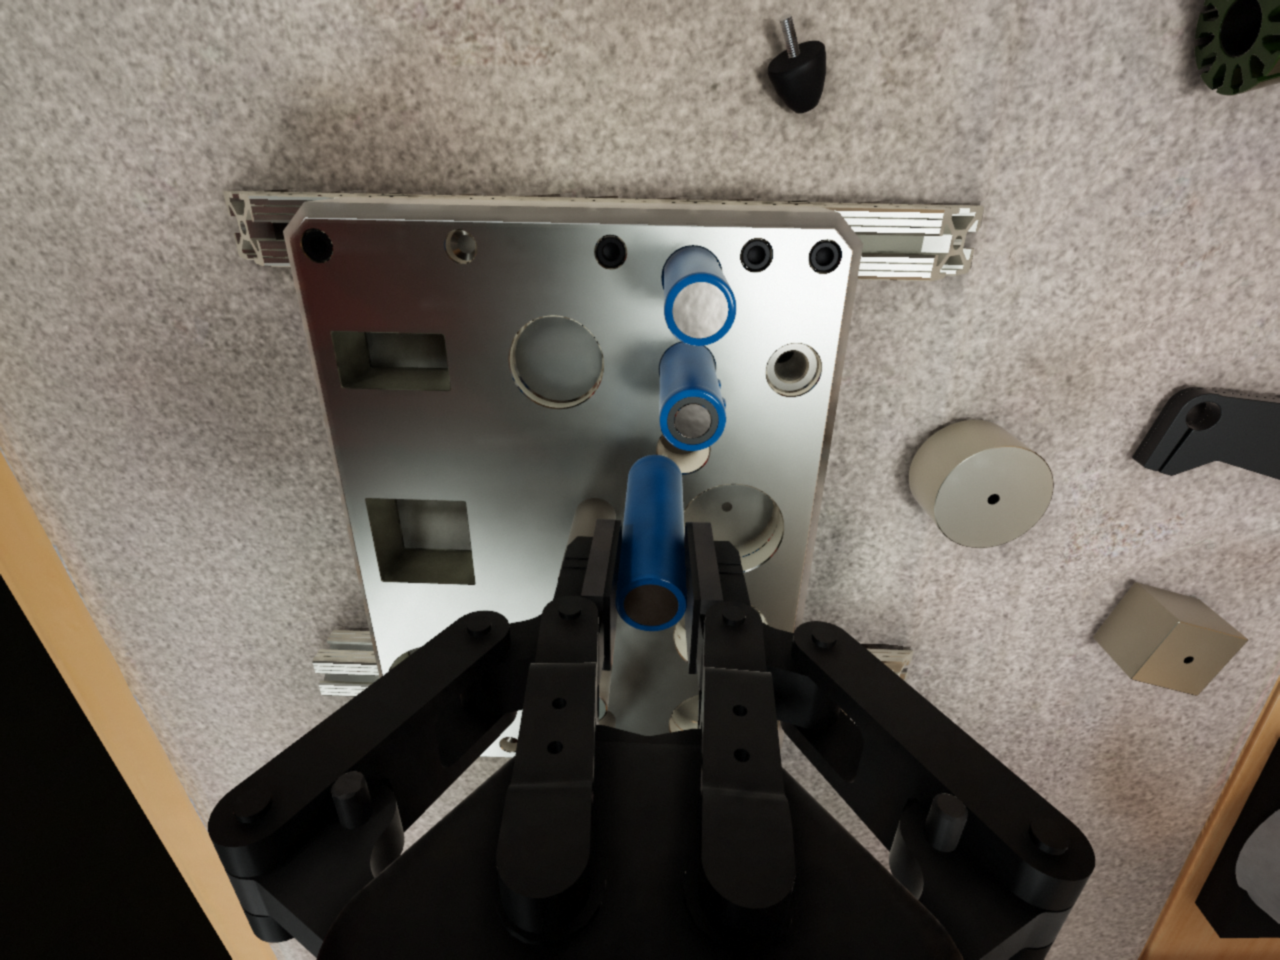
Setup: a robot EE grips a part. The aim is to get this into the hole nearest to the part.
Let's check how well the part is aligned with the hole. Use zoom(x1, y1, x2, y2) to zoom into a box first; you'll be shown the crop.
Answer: zoom(540, 390, 780, 630)
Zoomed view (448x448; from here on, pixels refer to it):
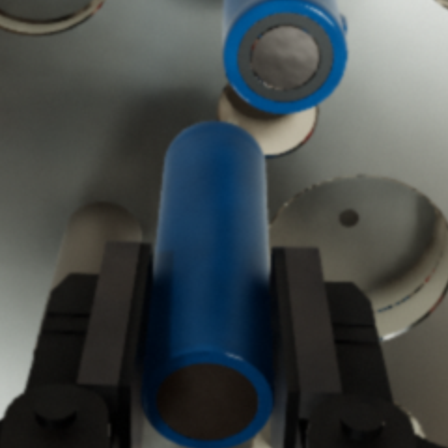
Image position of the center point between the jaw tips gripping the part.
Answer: (209, 323)
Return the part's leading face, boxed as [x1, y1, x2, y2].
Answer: [164, 118, 265, 205]
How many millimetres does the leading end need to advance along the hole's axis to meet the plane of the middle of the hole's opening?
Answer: 16 mm
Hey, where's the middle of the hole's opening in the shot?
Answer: (267, 112)
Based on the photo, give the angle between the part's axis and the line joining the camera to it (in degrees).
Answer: 31°
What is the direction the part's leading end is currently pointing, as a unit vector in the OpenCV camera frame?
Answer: [0.04, -0.51, 0.86]
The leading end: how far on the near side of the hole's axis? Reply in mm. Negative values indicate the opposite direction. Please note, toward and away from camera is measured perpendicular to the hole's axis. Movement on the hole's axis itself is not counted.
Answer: -3
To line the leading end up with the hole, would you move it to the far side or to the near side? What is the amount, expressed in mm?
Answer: near side, 3 mm
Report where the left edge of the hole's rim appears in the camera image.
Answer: (218, 113)
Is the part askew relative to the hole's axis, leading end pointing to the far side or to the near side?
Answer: near side
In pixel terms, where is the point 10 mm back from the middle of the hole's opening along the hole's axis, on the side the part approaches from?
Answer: (269, 134)
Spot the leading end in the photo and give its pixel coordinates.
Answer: (214, 162)
